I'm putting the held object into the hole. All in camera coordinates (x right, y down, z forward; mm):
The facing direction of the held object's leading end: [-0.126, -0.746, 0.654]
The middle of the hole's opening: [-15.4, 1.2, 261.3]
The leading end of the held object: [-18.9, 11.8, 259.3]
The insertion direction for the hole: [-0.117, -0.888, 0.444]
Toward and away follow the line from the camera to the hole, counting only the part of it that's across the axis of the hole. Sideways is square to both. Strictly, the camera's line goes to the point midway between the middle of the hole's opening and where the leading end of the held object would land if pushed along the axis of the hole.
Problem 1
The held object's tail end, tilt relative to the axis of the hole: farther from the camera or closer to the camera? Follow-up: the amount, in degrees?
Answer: 15° closer
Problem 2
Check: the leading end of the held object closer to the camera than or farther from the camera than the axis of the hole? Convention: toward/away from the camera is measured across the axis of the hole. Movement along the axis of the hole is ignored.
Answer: farther
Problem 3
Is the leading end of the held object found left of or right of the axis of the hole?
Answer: left
